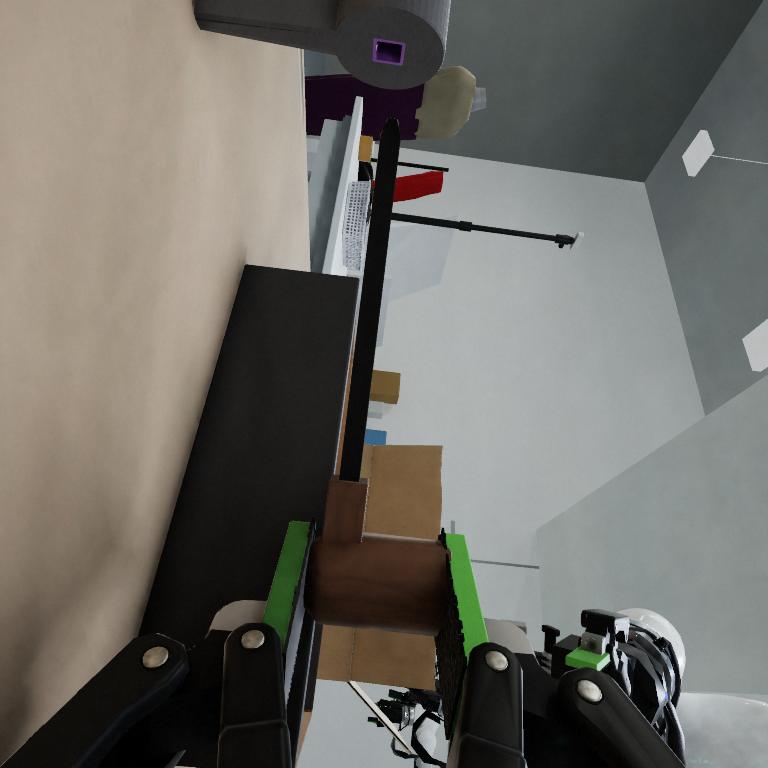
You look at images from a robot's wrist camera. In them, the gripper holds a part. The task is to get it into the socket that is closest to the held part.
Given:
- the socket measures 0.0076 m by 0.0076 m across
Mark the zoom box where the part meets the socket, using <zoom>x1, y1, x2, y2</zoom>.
<zoom>230, 10, 520, 300</zoom>
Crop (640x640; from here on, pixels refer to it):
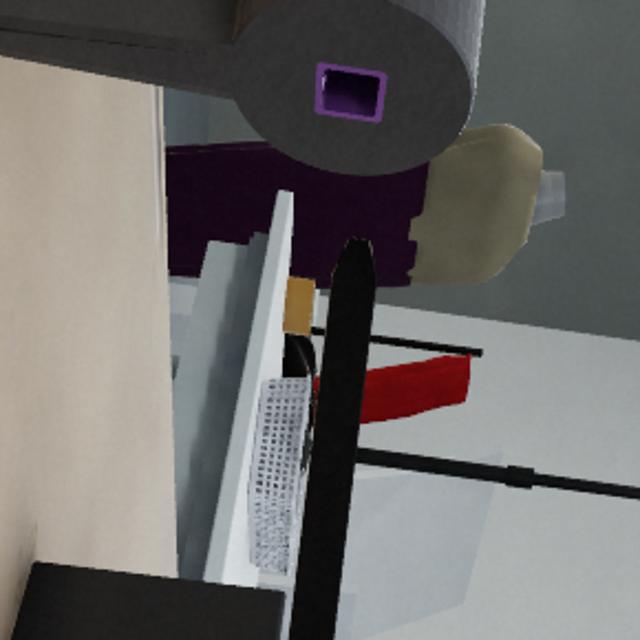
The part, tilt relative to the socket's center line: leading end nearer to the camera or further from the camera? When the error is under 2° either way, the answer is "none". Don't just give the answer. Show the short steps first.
If it were straight, the part would be seen about 57° from end-on
It's seen about 62° from end-on
Its tail end leans 62 - 57 = 5° further from the camera, so its leading end points nearer to the camera
So: Nearer
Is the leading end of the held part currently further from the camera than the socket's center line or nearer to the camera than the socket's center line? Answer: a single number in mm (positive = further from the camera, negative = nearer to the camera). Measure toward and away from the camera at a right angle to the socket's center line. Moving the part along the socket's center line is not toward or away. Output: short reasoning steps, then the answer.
Leading end at [359, 243], socket at [350, 93]
Gap along the axis ≈ 22.2 mm
Pushed straight in, it lands at [377, 88]
Its miss has a component of 9.4 px nearer to the camera
Scale that way ≈ 5.44 px/mm
Offset = 9.4 / 5.44 = 1.7 mm
So: -1.7
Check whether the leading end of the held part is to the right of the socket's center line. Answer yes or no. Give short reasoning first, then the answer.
Leading end at [359, 243], socket at [350, 93]
Gap along the axis ≈ 22.2 mm
Pushed straight in, it lands at [377, 88]
Its miss has a component of 26.7 px to the right
Scale that way ≈ 7.38 px/mm
Offset = 26.7 / 7.38 = 3.6 mm
So: Yes
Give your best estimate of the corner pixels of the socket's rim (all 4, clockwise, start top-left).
[323, 68], [380, 77], [374, 117], [321, 109]
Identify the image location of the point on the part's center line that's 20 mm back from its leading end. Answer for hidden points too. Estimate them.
[341, 390]
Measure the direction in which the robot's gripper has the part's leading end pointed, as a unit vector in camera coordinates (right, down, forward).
[0.12, -0.99, 0.02]
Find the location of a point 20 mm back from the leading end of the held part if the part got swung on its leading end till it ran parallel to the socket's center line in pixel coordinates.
[342, 386]
